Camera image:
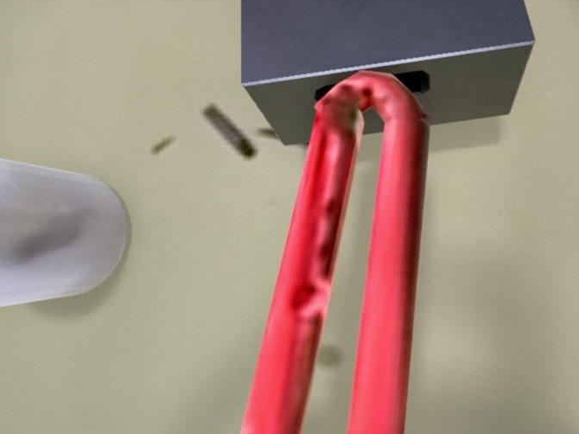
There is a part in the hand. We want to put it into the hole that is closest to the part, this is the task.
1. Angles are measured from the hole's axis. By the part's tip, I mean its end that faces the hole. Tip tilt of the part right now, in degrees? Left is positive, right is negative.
-15°
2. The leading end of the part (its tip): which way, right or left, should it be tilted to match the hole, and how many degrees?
Left, 15°
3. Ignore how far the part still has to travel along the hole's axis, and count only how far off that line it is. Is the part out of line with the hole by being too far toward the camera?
Yes
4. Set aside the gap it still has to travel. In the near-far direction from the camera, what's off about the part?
It's too near the camera.
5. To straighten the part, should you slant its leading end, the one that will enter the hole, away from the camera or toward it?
away
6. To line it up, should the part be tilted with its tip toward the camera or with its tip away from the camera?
Tilt it 2° with its tip away from the camera.
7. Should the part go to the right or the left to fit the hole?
It should go to the left.
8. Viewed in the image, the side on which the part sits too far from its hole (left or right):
Right
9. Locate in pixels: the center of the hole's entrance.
(371, 90)
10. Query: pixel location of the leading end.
(377, 73)
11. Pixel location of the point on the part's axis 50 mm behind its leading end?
(329, 356)
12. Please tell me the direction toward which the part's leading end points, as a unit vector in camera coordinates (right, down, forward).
[0.15, -0.92, 0.37]
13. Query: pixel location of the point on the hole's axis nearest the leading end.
(372, 95)
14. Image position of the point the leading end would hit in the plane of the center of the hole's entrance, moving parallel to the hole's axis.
(376, 67)
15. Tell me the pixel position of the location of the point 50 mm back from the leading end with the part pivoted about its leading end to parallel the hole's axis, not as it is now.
(414, 358)
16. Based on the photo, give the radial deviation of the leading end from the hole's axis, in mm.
9.0 mm
